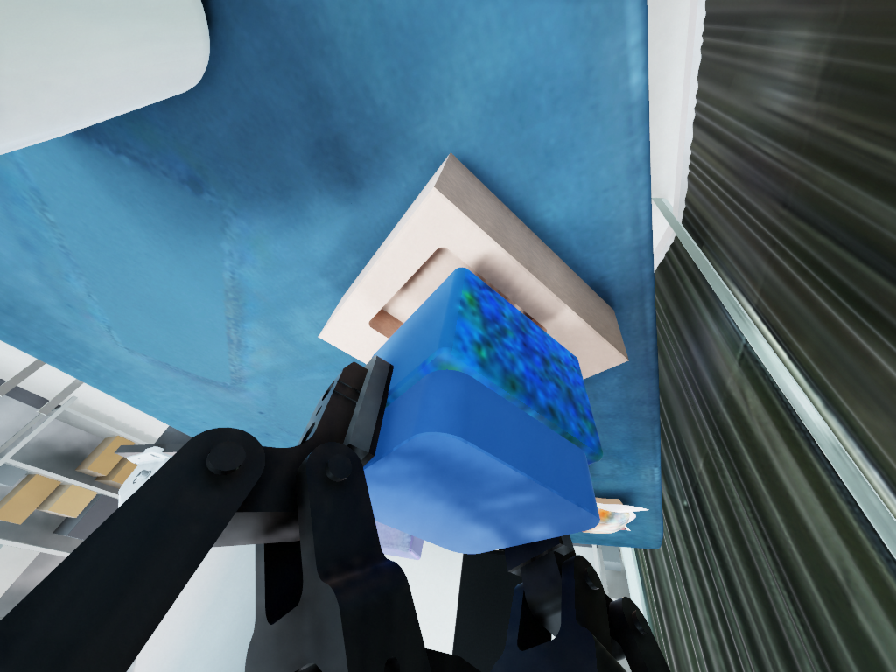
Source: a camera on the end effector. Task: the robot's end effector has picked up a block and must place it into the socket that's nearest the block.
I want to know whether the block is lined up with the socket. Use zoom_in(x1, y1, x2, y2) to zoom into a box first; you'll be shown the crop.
zoom_in(230, 100, 660, 530)
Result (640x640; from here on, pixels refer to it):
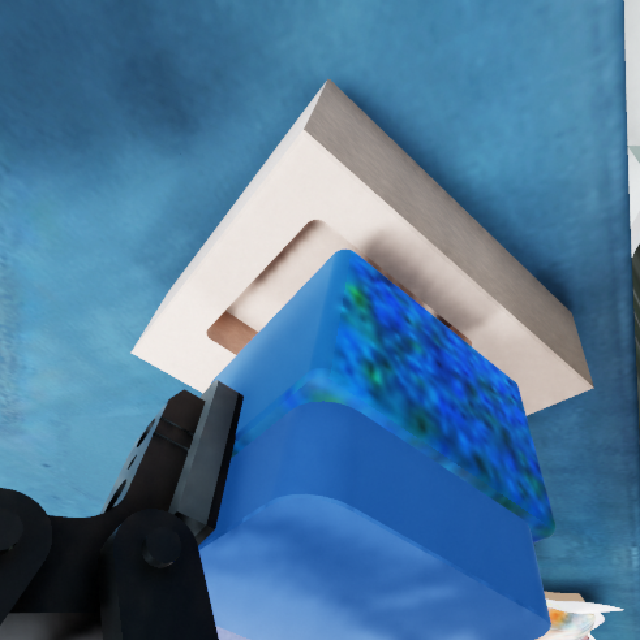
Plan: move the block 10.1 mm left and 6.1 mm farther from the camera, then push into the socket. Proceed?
No. Swing the block's rear end 6° farther from the camera, pivoting on its leading end. Then make that move, and slide it straight in.
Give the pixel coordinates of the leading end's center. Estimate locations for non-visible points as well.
[356, 386]
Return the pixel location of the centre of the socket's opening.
[332, 339]
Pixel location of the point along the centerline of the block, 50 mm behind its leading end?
[339, 555]
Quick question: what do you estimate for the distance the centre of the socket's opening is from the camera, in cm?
15.4 cm
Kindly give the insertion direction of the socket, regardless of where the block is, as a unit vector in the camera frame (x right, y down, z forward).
[0.16, -0.72, 0.68]
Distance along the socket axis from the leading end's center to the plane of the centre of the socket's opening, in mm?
22.6 mm
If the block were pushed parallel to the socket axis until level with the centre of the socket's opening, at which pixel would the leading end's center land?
[364, 332]
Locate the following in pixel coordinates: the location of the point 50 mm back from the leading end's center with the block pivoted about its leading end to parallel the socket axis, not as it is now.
[330, 564]
